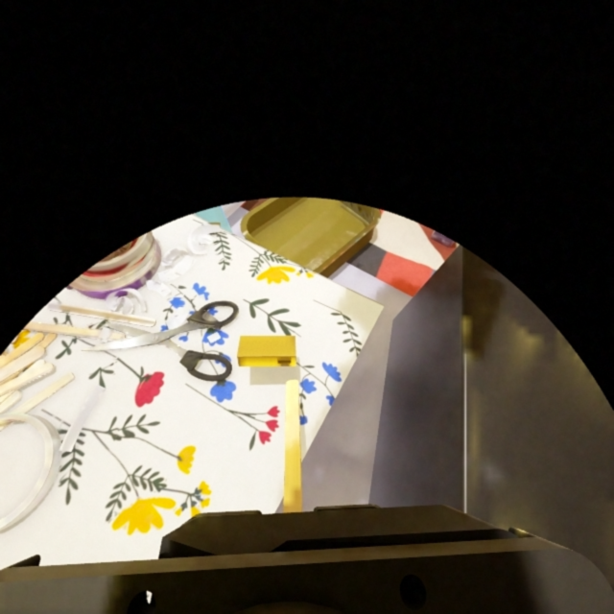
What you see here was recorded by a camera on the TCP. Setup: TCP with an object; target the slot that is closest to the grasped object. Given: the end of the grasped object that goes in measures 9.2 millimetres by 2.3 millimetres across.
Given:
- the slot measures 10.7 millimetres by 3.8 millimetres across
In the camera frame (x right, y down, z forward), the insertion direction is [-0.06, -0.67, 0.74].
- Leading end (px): x=292, y=380
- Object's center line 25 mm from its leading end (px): x=292, y=410
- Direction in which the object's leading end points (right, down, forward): [-0.05, -0.56, 0.83]
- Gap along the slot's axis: 0.0178 m
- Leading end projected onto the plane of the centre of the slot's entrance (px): x=292, y=361
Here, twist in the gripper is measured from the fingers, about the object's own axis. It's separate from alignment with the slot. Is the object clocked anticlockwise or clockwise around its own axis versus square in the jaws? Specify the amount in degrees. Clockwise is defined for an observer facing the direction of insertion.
Can't tell exactly from this view: probably between 7° clockwise and 26° anticlockwise. A closer look or another angle would help.
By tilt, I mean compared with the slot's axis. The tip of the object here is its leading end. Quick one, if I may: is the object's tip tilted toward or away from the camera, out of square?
Away
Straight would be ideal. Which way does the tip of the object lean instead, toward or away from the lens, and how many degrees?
Away from the lens, 8°
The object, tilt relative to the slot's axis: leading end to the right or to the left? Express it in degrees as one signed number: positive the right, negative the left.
1
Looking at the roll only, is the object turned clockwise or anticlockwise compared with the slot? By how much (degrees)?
Unclear from this view: probably between 16° clockwise and 17° anticlockwise. A closer look or another angle would help.
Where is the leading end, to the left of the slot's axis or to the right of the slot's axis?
Right
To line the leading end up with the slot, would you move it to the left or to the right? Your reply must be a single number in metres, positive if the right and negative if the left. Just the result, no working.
-0.0060
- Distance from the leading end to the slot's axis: 0.0060 m
